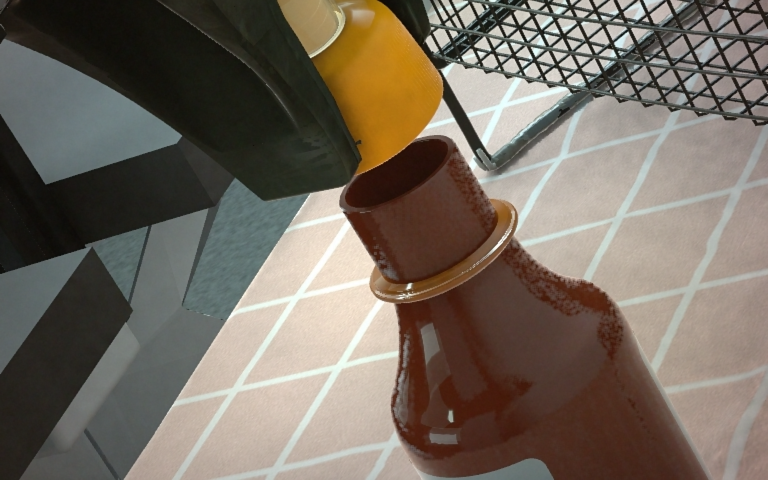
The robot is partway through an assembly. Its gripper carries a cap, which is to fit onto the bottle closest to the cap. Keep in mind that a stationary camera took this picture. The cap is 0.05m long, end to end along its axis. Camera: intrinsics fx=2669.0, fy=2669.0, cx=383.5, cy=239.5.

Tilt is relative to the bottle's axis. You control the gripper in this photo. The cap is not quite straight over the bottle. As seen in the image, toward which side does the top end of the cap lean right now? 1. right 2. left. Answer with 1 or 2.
2

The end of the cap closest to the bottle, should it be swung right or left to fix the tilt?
It should be swung left.

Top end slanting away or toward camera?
toward
